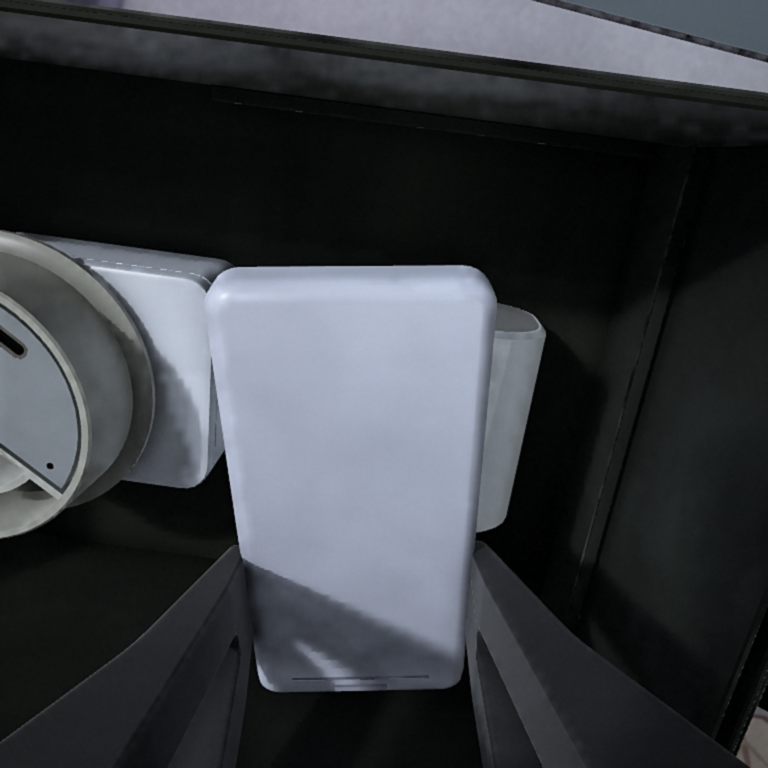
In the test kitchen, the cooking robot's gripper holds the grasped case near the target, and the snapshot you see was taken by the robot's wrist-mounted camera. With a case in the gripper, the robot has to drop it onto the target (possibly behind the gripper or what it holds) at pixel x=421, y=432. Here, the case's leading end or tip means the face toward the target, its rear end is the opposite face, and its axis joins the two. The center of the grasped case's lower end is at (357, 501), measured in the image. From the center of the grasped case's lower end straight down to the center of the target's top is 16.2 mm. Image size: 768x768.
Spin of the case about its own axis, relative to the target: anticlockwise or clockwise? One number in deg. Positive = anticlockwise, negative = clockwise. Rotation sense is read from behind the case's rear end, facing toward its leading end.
7
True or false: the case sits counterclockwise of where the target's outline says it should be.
True.
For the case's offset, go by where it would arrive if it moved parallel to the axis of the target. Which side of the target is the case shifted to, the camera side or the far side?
The far side, 6.6 mm.
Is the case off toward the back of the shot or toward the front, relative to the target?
Toward the back
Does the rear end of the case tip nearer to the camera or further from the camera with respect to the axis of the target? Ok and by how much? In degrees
further, 9°
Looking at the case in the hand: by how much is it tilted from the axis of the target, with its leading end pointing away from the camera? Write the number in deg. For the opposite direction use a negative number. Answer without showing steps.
-9
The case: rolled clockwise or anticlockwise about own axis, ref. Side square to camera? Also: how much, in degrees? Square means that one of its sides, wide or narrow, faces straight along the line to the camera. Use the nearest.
anticlockwise, 2°
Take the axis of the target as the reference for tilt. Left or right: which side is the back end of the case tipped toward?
Right
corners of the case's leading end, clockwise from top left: (207, 265), (493, 263), (458, 661), (263, 665)
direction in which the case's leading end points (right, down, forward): [-0.02, -0.49, 0.87]
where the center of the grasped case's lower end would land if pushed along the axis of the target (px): (365, 458)
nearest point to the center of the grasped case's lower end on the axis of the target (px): (421, 472)
